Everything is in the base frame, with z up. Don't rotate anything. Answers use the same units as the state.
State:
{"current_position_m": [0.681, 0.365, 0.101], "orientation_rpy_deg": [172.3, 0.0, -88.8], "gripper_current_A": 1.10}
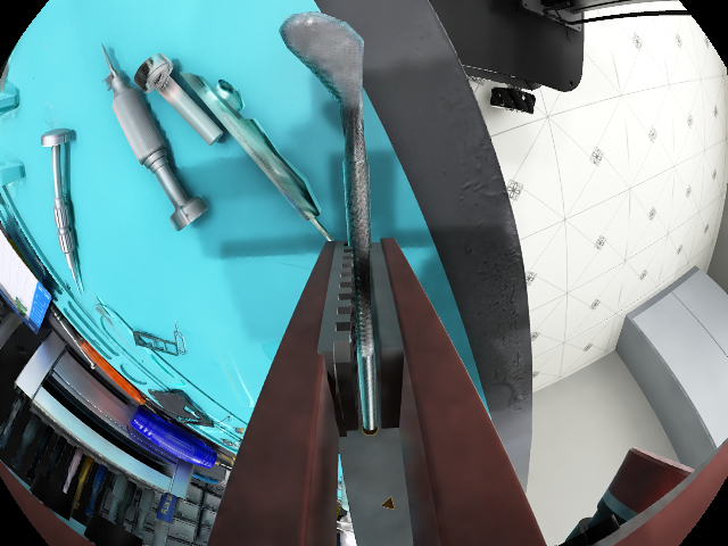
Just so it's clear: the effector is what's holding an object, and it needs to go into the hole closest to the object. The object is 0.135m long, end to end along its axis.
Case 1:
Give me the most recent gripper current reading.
1.10 A

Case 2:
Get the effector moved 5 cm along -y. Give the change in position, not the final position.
[0.000, -0.050, 0.000]
